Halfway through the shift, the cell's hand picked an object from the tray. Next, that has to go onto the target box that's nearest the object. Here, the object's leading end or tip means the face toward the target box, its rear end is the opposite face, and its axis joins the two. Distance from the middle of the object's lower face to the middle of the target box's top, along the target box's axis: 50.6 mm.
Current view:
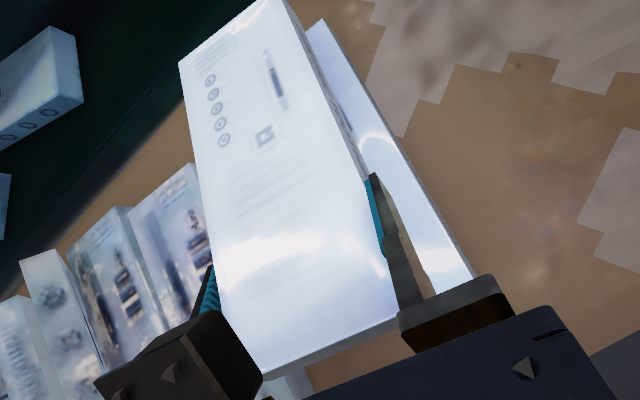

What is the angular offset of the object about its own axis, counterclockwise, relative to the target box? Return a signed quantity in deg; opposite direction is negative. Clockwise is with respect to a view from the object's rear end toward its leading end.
-1
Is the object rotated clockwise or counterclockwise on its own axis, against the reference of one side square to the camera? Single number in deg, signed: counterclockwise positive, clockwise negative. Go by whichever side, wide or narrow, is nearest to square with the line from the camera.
-28
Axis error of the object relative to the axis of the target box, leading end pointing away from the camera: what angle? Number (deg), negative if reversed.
-9
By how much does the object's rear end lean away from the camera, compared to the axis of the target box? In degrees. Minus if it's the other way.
9
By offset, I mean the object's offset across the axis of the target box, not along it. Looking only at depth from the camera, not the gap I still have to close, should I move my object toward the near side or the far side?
Toward the near side.
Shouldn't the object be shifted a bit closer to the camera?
Yes
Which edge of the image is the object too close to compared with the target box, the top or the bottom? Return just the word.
bottom
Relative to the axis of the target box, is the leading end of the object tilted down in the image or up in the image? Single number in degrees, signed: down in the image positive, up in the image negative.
14
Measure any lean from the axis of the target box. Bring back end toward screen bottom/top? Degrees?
Toward screen bottom, 14°
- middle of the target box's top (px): (339, 172)
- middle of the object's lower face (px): (287, 166)
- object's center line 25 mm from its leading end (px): (263, 148)
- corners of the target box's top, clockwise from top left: (236, 87), (322, 16), (480, 289), (357, 343)
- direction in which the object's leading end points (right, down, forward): [0.46, 0.32, 0.83]
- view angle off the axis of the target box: 23 degrees
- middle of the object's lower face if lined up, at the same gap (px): (308, 162)
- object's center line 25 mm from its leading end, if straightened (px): (265, 160)
